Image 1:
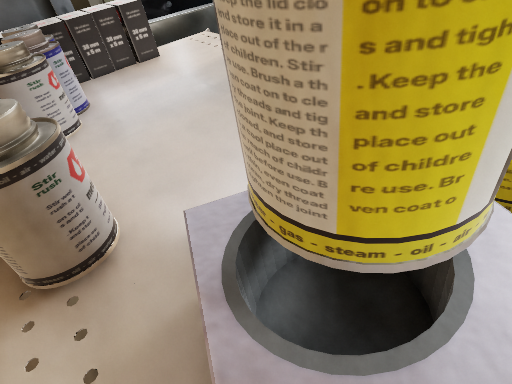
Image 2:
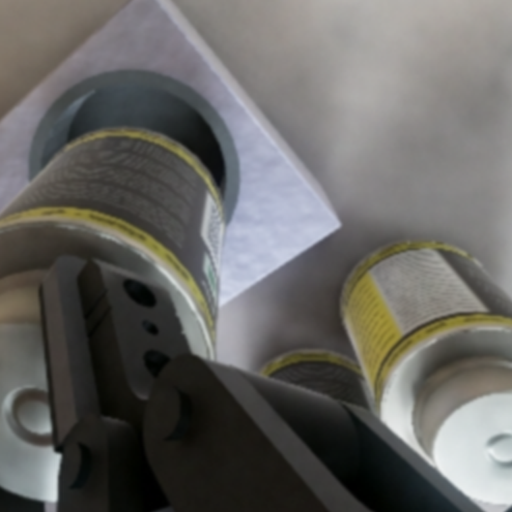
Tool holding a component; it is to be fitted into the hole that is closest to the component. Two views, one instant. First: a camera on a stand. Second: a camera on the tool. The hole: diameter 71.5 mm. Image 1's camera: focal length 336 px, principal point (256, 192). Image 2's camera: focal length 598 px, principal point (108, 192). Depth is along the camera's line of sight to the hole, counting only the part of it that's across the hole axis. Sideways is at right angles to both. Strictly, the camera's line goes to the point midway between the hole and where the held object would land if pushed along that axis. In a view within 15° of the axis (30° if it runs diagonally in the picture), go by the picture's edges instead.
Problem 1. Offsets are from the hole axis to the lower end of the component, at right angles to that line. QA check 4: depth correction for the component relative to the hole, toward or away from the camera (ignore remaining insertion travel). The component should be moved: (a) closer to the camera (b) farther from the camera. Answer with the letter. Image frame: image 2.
a
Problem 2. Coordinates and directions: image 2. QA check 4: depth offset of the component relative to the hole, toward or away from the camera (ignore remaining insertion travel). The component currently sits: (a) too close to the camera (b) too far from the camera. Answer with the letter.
b
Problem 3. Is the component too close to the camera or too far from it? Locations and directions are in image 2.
Too far
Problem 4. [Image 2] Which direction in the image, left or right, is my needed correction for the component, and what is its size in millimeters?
Left, 6.2 mm
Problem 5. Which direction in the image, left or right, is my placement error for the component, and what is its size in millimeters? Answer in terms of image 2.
Right, 6.2 mm
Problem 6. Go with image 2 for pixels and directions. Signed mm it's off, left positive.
-6.2 mm
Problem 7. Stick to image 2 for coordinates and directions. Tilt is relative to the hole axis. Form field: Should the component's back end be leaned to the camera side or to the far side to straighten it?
The back end should be leaned 3° to the camera side.
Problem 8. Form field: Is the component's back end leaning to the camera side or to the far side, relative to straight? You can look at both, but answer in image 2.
The back end leans 3° to the far side.
